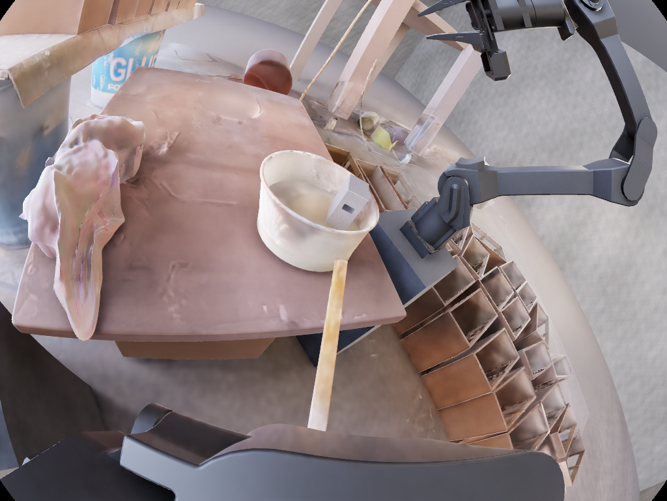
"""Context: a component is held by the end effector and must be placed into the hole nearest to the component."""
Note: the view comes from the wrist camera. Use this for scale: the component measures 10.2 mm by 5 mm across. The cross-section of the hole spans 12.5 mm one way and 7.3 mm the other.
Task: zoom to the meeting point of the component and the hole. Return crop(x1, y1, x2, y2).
crop(290, 170, 420, 300)
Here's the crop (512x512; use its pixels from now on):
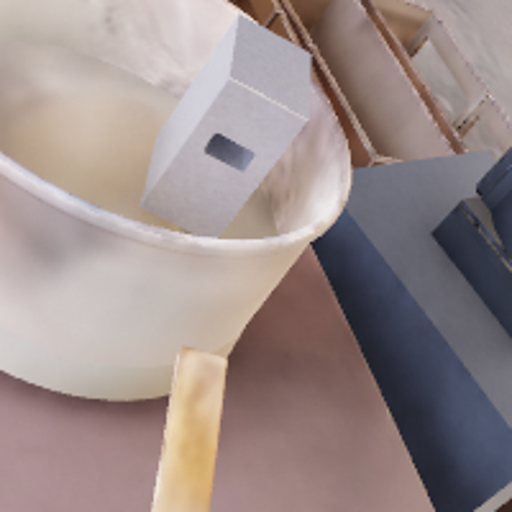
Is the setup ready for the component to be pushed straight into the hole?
Not yet. Roll the component 12.3° clockwise, as seen from its tail end. Then push it straight in.
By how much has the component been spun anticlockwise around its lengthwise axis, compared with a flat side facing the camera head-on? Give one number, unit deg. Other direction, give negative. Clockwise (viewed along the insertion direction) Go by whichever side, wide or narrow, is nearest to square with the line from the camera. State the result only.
-11.7
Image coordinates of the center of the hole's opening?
[229, 152]
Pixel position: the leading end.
[202, 358]
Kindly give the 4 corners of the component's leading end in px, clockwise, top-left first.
[182, 343], [228, 357], [221, 372], [175, 359]
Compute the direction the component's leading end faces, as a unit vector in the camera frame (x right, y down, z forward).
[0.12, -0.67, 0.73]
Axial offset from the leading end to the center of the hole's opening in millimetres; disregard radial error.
74.9 mm
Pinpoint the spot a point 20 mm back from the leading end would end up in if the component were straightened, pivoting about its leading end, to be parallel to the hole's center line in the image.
[191, 431]
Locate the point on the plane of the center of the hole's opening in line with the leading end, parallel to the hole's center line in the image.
[230, 152]
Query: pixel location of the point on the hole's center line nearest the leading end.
[200, 358]
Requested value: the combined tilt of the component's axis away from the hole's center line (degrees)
0.9°
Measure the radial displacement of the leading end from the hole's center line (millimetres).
0.4 mm
